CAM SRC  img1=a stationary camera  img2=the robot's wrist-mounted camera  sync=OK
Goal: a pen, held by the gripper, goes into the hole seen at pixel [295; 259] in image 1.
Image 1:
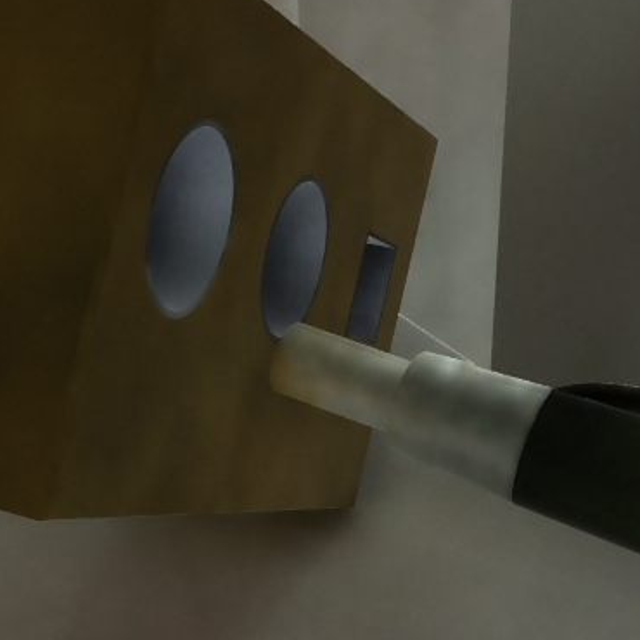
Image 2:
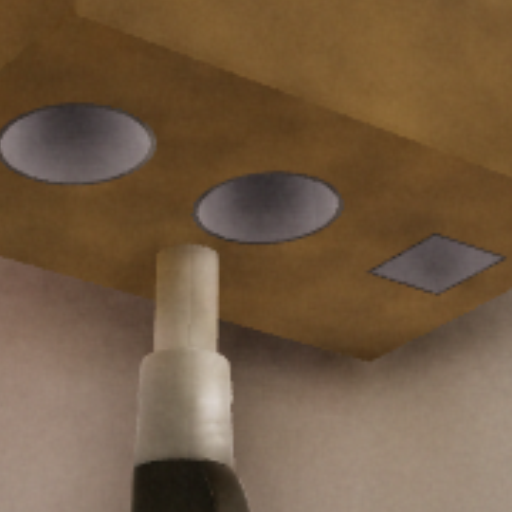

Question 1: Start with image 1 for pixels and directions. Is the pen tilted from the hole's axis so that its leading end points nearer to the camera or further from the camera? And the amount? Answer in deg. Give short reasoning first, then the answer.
If it were straight, the pen would be seen about 70° from end-on
It's seen about 71° from end-on
Its back end leans 71 - 70 = 1° further from the camera, so its leading end points nearer to the camera
=> Nearer, 1°
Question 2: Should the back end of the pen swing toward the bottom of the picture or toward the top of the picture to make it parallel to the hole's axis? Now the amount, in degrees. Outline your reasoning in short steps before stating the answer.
Leading end at (284, 355)
20 mm back along its center line: (507, 436)
If it were straight, that would be at (514, 408)
The difference has a component of 29.1 px toward the bottom of the picture
At about 12.57 px/mm, that's 29.1 / 12.57 = 2.3 mm
Its back end leans asin(2.3 / 20) = 7° that way, so its leading end points toward the top of the picture
=> Up, 7°
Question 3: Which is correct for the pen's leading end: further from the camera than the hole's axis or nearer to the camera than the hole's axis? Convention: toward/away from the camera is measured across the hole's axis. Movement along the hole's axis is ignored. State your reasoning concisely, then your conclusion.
Image 1: leading end at (284, 355), hole at (295, 259)
Image 2: leading end at (187, 253), hole at (267, 209)
Let g be the gap along the axis, d the offset away from image 1's camera, and s the offset downward in image 1
s ≈ 8.1 mm
In image 1 it looks 0.7 mm out along the axis: 0.94 g + 0.35 d - 0.01 s = 0.7
In image 2 it looks -8.2 mm across the axis (right is positive): 0.77 d - 0.64 s = -8.2
Solving: g = 2.3 mm, d = -3.9 mm
=> Nearer
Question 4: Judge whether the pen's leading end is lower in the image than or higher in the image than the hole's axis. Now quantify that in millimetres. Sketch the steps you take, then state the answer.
Leading end at (284, 355), hole at (295, 259)
Gap along the axis ≈ 2.3 mm
Pushed straight in, it lands at (259, 349)
Its miss has a component of 95.7 px toward the bottom of the picture
Scale that way ≈ 11.77 px/mm
Offset = 95.7 / 11.77 = 8.1 mm
=> Lower, 8.1 mm
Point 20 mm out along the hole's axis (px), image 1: (519, 306)
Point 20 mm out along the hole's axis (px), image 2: (282, 397)
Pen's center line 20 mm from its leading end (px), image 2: (186, 448)
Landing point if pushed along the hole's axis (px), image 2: (186, 233)
